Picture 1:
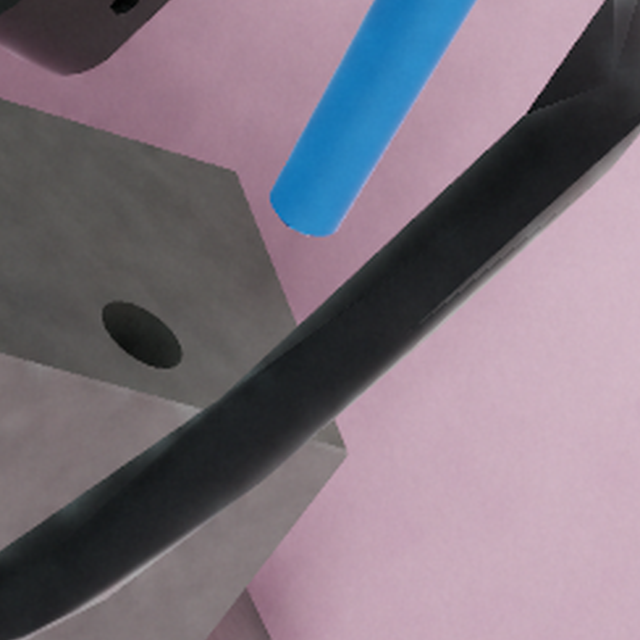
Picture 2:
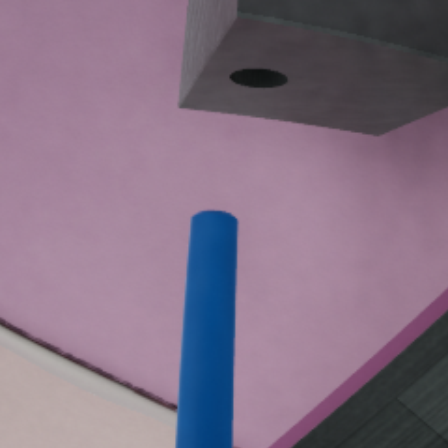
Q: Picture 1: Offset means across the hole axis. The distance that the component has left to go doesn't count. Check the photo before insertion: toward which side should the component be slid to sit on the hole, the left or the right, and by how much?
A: The left, 5.7 mm
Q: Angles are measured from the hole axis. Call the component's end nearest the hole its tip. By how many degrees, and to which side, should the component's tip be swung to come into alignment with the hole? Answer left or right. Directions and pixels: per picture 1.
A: 6 degrees, left
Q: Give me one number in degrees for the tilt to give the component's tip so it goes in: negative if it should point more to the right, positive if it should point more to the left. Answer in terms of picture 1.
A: +6°
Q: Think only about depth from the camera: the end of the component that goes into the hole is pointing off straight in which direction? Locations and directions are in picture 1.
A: Away from the camera
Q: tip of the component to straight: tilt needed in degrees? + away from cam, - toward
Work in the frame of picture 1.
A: -7°
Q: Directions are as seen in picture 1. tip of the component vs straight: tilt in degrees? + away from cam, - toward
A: +7°
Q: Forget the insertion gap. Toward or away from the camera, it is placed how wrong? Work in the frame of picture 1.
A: Too much toward the camera
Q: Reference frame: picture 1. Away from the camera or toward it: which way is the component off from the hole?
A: toward
